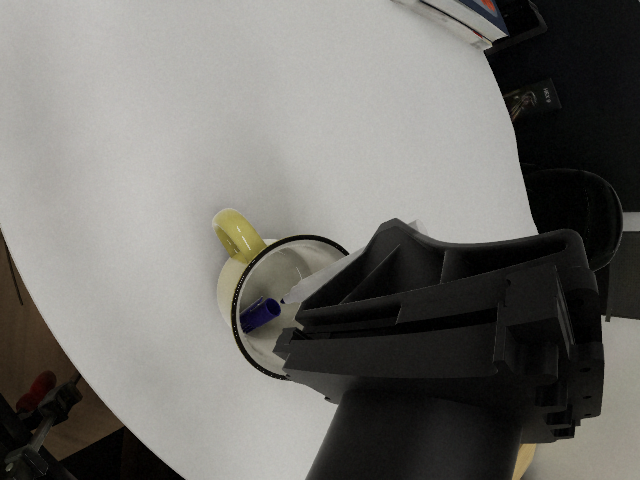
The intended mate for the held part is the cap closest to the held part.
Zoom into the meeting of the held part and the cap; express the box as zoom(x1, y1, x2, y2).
zoom(230, 230, 330, 330)
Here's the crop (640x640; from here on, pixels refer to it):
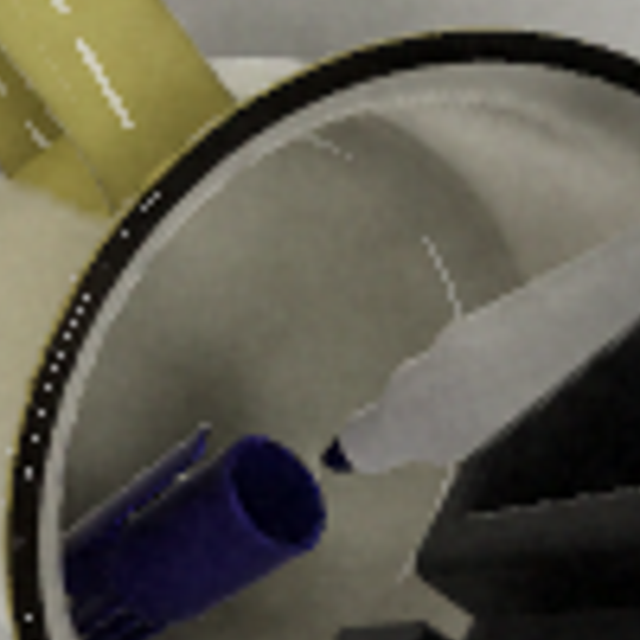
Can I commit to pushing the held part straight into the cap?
Not yet. Swing the held part's back end 5° up in the image and 9° away from the camera, pivoting on its leading end. Move the held part 4.4 mm towards the camera. Then slide it straight in.
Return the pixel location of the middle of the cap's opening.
[276, 493]
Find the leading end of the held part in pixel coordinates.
[325, 463]
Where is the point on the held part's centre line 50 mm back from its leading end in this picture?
[622, 317]
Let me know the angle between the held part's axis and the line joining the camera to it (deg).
42°
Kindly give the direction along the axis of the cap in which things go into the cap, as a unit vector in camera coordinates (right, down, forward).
[-0.71, 0.55, 0.44]
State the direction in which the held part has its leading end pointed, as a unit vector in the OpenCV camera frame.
[-0.69, 0.44, 0.58]
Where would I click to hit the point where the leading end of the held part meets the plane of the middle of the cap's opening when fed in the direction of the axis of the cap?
[297, 482]
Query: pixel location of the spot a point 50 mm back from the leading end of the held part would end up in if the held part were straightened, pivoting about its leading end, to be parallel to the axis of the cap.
[631, 256]
